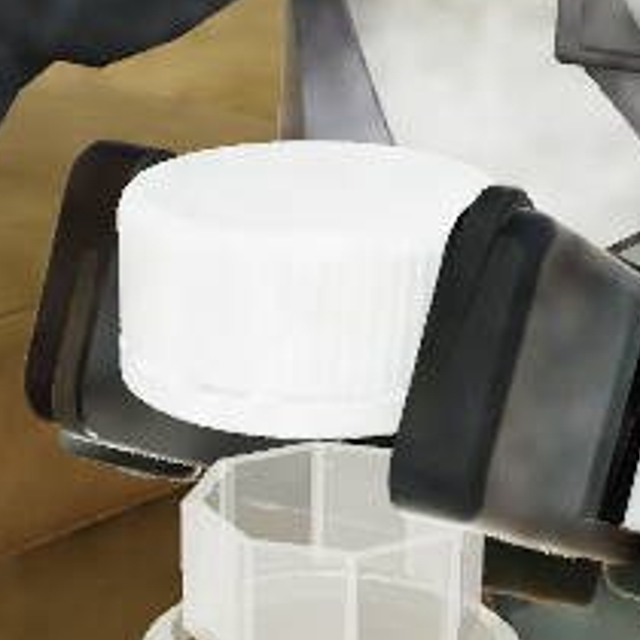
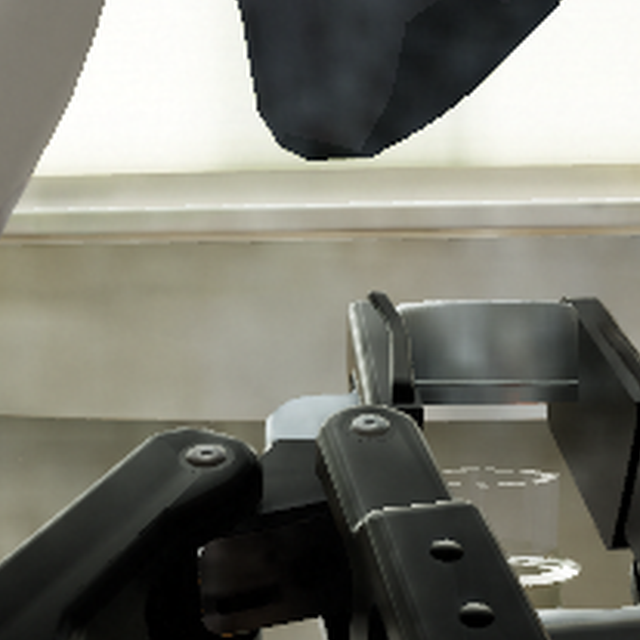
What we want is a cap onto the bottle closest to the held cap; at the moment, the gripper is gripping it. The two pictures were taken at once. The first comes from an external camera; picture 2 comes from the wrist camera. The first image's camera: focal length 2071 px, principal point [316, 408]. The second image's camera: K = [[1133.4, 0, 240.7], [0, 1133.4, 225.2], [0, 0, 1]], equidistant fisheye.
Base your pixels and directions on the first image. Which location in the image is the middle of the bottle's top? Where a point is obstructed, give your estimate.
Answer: [334, 495]

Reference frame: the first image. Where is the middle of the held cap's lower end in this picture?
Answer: [315, 368]

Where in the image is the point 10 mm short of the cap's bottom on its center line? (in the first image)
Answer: [316, 238]

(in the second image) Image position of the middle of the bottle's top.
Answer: [478, 476]

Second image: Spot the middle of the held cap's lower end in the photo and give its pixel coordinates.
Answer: [482, 402]

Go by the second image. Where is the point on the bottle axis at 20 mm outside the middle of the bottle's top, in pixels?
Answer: [479, 338]

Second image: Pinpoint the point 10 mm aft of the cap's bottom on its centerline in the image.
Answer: [482, 333]

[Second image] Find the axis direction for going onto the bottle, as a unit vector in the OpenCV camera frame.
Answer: [-0.01, 0.99, -0.11]

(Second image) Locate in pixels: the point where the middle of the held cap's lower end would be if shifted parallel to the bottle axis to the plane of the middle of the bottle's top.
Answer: [481, 475]

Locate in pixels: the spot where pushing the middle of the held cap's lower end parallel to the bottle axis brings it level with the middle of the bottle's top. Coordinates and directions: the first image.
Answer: [313, 501]

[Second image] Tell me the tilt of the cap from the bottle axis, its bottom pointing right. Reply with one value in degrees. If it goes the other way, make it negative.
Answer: 0

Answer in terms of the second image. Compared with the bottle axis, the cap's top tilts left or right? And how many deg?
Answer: 0 degrees

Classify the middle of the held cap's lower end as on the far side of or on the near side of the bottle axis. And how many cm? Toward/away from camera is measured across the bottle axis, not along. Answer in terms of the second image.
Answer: 0.20 cm to the far side

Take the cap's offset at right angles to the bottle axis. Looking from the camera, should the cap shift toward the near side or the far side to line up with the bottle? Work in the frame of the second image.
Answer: Near side

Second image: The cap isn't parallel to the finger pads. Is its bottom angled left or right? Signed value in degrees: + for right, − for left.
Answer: 0

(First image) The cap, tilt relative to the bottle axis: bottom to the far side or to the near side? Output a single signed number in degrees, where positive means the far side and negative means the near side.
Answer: 1

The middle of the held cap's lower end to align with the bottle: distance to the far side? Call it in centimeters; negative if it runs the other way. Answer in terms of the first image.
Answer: 0.12
